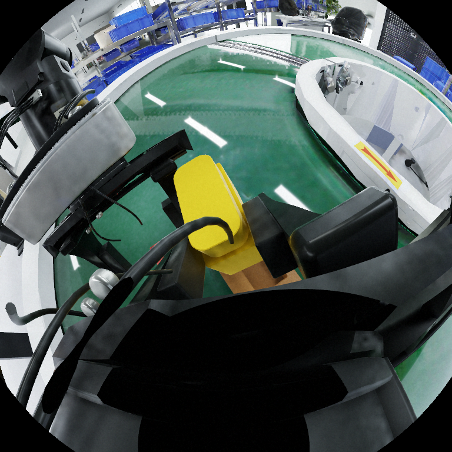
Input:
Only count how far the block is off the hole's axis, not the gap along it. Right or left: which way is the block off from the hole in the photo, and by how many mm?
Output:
Left, 16.2 mm

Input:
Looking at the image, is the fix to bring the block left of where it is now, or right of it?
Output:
The fix is to bring it right.

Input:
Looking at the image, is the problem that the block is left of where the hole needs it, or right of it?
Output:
It's left of it.

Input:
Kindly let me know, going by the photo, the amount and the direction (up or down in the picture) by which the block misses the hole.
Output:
Up, 15.9 mm

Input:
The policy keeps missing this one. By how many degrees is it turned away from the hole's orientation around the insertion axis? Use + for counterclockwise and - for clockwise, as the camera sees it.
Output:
-12°

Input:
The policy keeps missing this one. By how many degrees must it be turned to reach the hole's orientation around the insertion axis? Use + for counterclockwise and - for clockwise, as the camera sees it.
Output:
12°

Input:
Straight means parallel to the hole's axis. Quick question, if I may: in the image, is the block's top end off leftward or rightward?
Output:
It is off 13° leftward.
